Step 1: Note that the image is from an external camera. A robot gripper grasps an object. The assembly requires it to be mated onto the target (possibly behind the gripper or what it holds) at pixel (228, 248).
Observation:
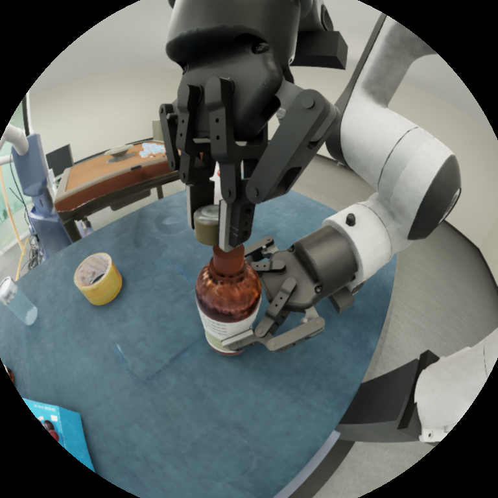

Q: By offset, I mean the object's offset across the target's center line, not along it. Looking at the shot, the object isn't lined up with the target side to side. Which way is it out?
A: Left

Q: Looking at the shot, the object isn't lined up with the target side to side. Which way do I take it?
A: Right

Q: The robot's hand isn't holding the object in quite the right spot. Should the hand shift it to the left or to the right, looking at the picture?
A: It should shift it to the right.

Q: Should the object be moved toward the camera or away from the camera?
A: toward the camera

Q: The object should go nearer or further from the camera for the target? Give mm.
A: Nearer, 6 mm.
